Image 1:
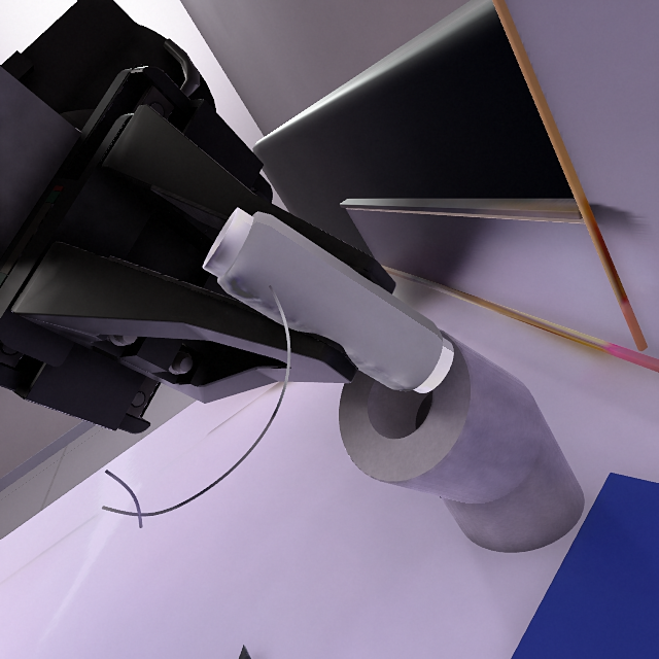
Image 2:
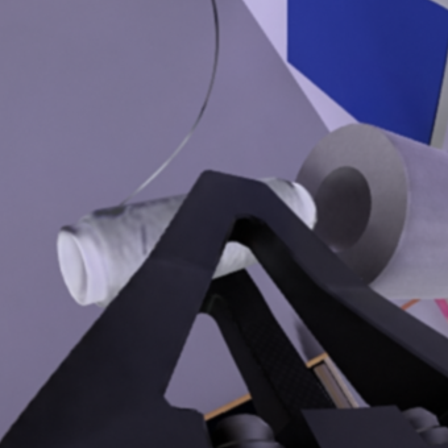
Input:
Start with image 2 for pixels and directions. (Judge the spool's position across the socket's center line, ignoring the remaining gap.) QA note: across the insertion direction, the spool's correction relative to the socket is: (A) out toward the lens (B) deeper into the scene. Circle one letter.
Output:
A

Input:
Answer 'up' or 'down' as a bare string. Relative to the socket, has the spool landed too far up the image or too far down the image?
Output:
down

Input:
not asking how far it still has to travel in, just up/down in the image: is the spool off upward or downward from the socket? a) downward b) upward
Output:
a

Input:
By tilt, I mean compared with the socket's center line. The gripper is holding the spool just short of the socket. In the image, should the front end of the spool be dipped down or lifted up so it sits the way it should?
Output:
down

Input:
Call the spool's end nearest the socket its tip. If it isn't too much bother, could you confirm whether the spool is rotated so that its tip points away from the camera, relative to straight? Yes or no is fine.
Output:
Yes

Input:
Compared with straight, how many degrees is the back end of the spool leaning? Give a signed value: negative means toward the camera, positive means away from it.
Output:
-13°

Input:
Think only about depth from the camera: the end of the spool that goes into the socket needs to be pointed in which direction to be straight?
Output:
Toward the camera
